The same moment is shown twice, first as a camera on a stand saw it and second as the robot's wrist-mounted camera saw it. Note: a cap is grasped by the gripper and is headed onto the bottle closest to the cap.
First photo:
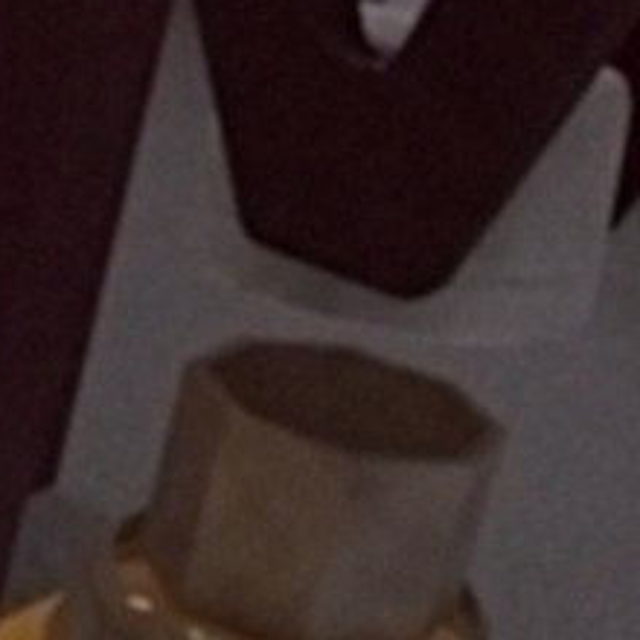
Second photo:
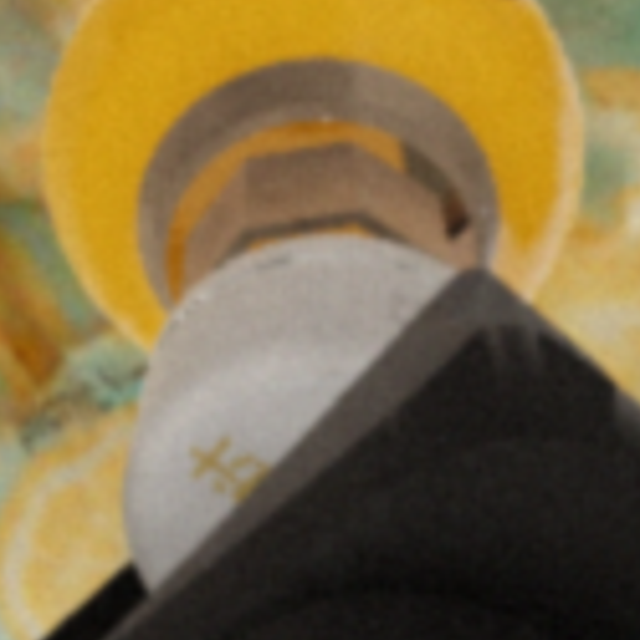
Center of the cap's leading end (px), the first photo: (394, 277)
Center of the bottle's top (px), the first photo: (352, 397)
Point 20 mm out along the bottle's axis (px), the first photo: (419, 160)
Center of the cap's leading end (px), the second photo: (337, 405)
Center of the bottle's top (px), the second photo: (326, 341)
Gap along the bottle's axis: 10.5 mm
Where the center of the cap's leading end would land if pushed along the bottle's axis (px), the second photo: (332, 344)
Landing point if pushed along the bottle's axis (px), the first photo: (359, 399)

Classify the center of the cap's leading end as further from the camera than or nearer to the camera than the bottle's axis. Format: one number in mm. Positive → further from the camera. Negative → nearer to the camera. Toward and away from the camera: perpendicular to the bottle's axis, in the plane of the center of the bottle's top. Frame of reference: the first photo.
-0.1

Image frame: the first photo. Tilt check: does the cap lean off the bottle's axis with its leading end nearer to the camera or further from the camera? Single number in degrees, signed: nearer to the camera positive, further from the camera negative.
1

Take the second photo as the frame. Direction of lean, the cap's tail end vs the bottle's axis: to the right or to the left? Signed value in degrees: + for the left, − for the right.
4
